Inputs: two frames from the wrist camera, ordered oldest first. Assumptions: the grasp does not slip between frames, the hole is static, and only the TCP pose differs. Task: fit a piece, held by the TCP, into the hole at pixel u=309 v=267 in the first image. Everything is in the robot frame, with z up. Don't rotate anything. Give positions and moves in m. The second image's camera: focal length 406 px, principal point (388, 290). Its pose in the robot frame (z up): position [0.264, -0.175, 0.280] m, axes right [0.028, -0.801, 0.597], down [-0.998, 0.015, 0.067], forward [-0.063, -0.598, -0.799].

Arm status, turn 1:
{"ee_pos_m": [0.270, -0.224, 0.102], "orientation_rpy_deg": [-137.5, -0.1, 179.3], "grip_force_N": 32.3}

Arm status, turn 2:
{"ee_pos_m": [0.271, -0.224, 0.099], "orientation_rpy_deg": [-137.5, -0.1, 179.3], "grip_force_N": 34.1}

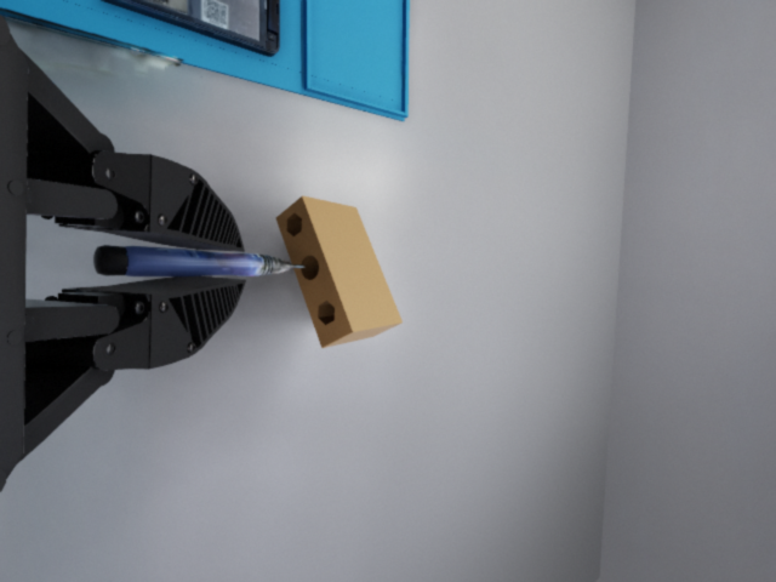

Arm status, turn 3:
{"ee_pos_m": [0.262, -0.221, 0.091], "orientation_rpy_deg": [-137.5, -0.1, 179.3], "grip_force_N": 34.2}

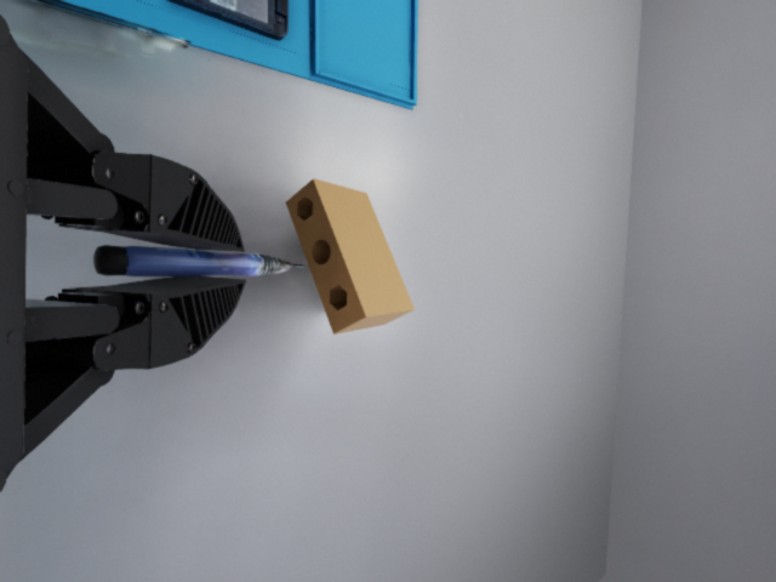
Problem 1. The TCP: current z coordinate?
0.091 m
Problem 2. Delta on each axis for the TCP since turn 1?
[-0.008, 0.003, -0.011]
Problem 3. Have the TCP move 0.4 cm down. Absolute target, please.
[0.262, -0.221, 0.087]
